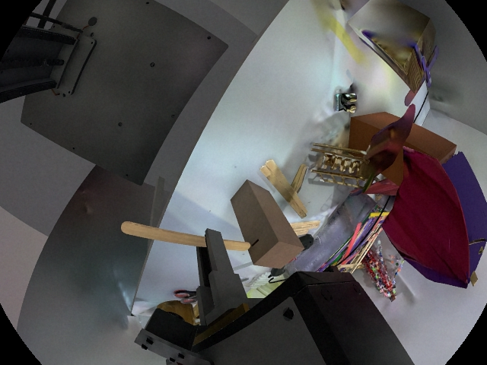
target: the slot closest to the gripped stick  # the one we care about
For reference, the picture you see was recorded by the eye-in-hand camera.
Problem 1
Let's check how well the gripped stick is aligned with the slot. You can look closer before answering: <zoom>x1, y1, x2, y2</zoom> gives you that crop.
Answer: <zoom>190, 190, 290, 290</zoom>
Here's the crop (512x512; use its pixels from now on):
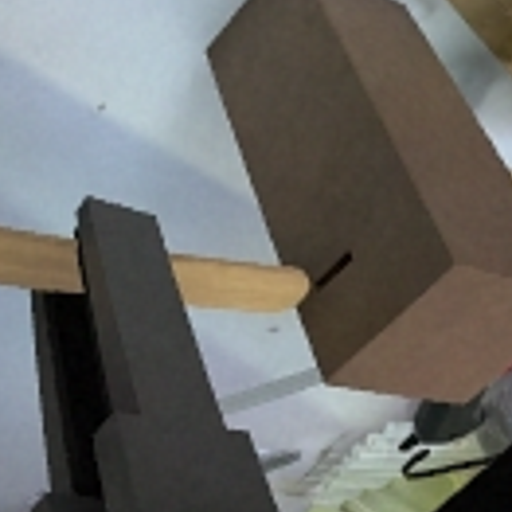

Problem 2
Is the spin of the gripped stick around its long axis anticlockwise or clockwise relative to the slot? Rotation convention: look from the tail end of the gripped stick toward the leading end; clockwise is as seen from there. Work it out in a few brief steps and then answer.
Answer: Across its leading end, its midline runs from [295, 306] to [313, 279]
Matched to the slot, that would run from [293, 303] to [315, 281]
So it's rolled about 11° anticlockwise
So: anticlockwise

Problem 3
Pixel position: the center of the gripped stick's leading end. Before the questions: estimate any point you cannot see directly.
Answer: [304, 292]

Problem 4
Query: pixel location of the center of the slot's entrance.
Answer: [333, 271]

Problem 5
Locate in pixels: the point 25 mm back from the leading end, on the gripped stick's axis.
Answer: [204, 283]

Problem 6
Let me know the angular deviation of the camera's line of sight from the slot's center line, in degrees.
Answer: 48

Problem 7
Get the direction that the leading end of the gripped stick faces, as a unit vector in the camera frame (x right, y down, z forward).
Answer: [0.75, 0.28, 0.59]

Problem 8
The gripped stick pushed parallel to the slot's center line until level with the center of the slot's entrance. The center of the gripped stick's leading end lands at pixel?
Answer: [314, 295]

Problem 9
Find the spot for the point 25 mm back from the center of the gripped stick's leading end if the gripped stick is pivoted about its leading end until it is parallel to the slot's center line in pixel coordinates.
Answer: [204, 266]
